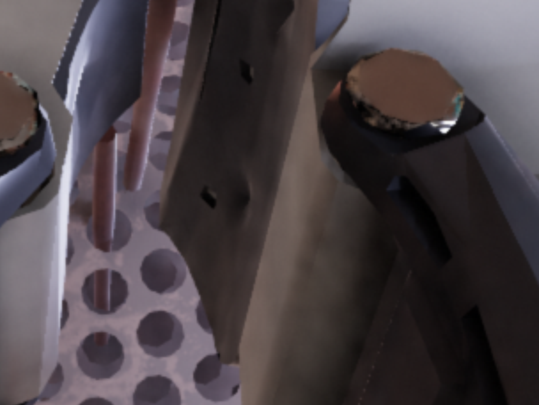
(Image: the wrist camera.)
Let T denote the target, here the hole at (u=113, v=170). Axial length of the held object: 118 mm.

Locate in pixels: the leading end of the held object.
(132, 182)
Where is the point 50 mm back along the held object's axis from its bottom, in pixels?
(144, 104)
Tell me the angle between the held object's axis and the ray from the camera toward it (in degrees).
13°
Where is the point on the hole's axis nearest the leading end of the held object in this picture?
(113, 164)
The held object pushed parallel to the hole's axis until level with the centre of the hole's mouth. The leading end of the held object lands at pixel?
(131, 188)
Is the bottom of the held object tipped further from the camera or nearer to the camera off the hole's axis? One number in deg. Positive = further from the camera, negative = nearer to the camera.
+7
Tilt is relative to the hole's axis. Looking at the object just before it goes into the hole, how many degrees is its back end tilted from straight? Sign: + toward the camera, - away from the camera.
+7°
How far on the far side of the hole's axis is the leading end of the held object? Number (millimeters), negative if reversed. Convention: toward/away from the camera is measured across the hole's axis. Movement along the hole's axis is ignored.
-3
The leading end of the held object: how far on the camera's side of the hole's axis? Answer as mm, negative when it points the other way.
+3
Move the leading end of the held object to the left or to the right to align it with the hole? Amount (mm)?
left, 3 mm
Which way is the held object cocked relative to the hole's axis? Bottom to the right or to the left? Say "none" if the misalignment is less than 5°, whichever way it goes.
none
